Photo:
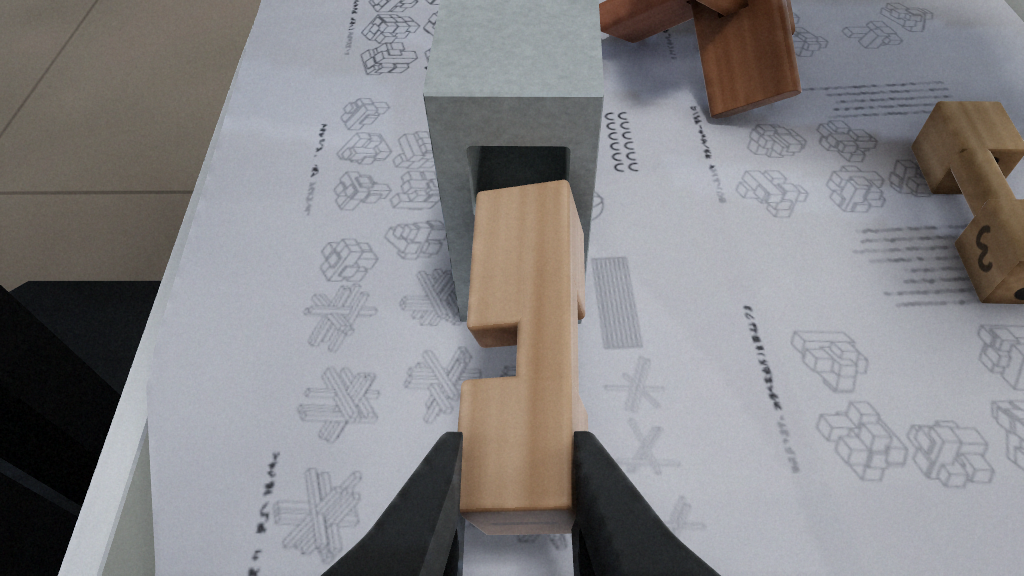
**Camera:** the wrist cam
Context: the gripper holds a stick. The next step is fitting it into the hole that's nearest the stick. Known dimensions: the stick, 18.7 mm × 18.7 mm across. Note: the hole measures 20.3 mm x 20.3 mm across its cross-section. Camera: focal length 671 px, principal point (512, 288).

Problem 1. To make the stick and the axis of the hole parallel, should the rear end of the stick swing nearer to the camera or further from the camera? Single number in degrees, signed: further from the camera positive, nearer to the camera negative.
-5
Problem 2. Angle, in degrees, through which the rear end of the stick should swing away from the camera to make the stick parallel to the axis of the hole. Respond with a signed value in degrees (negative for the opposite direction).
-5
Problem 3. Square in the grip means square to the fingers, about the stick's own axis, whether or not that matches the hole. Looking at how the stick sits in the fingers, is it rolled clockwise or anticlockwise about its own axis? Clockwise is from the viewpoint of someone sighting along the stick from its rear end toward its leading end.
anticlockwise
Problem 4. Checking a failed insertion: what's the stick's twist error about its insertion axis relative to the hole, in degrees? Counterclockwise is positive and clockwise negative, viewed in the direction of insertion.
13°
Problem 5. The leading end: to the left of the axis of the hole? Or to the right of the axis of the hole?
right
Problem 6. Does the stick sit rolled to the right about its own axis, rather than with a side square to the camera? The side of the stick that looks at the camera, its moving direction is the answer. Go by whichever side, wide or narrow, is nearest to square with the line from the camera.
no
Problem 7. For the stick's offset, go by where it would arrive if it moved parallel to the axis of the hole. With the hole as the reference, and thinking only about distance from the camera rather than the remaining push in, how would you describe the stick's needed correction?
Closer to the camera
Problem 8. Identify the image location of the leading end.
(532, 212)
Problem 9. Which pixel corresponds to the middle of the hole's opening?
(519, 183)
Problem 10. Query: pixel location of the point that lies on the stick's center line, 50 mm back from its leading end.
(525, 449)
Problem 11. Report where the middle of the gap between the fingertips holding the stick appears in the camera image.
(517, 460)
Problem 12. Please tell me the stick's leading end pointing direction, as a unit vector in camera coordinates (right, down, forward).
[0.04, -0.85, 0.52]
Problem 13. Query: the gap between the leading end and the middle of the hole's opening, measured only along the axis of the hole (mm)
4.0 mm
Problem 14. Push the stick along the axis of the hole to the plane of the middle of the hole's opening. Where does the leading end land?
(532, 197)
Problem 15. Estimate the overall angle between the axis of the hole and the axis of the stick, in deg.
5 degrees
